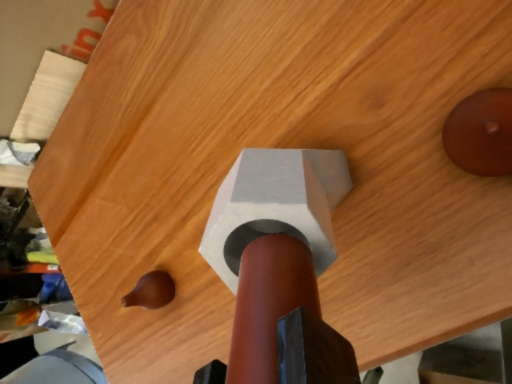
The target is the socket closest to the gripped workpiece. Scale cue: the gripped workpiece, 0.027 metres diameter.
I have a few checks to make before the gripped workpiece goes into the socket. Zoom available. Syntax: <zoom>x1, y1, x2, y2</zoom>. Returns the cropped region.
<zoom>160, 144, 400, 384</zoom>
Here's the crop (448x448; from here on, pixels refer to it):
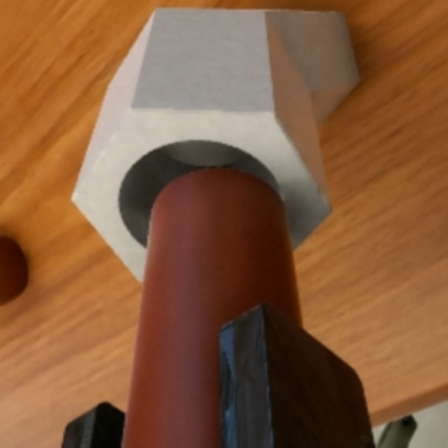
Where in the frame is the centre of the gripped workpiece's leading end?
(218, 220)
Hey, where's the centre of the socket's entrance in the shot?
(200, 207)
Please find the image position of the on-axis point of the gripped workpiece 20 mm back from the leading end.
(219, 301)
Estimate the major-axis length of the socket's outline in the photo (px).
165
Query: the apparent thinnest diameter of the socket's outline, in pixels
126
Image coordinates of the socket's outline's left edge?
(118, 202)
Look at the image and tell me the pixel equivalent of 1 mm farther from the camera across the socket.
3.9
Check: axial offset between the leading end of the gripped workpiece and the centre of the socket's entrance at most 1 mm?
yes
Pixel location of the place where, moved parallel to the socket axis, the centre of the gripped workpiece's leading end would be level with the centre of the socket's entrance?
(219, 217)
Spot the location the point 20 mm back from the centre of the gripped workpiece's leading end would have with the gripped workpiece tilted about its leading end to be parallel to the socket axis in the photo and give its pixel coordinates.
(216, 301)
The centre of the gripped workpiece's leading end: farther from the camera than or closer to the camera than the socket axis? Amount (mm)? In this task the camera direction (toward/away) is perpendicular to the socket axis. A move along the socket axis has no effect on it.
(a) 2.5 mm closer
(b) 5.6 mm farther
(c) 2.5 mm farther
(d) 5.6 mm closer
c
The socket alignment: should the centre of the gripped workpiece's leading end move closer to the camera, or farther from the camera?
closer
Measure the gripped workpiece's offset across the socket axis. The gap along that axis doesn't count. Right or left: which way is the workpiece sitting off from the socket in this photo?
right
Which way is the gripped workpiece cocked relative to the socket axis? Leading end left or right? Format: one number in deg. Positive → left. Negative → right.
1
